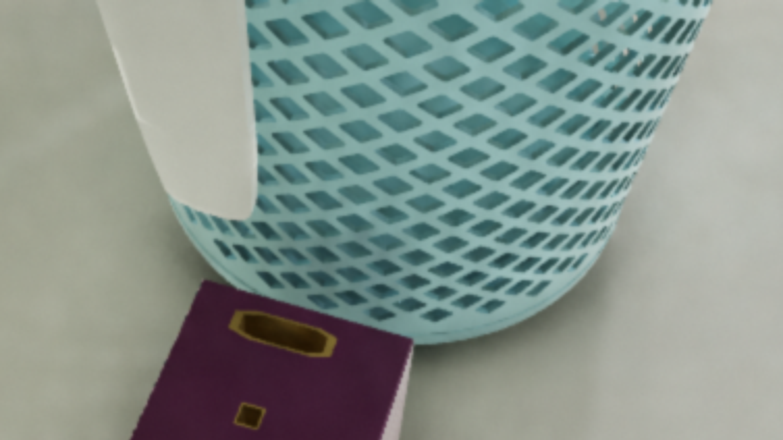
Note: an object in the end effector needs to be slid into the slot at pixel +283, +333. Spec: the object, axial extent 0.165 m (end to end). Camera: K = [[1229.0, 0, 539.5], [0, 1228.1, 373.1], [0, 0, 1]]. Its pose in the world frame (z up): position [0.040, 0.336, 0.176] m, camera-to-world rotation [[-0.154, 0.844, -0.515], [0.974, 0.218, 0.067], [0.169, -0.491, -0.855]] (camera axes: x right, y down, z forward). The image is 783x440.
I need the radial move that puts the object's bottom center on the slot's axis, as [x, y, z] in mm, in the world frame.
[-5.8, 5.6, 0.0]
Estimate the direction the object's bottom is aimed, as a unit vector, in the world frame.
[-0.18, 0.00, -0.98]
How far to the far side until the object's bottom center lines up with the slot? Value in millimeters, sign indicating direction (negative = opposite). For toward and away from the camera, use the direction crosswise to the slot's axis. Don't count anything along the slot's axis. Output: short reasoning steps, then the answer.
Bottom at (214, 207), slot at (283, 333)
Gap along the axis ≈ 32.7 mm
Pushed straight in, it lands at (228, 361)
Its miss has a component of 25.1 px to the near side
Scale that way ≈ 6.59 px/mm
Offset = 25.1 / 6.59 = 3.8 mm
=> 3.8
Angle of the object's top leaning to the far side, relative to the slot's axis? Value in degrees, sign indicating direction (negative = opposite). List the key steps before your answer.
If it were straight, the object would be seen about 37° from end-on
It's seen about 27° from end-on
Its top leans 37 - 27 = 10° to the near side, so its bottom points to the far side
=> -10
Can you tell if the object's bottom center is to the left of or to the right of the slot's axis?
left
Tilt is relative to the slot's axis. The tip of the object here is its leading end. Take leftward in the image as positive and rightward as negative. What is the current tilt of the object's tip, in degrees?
-3°
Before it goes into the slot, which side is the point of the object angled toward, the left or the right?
It's angled toward the right.
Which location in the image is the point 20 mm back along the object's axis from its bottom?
(190, 107)
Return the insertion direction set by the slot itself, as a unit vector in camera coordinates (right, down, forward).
[-0.17, 0.49, 0.85]
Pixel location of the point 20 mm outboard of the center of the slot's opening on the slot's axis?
(281, 245)
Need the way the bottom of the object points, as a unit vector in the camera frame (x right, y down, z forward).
[-0.14, 0.33, 0.93]
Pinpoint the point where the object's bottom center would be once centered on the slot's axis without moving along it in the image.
(280, 178)
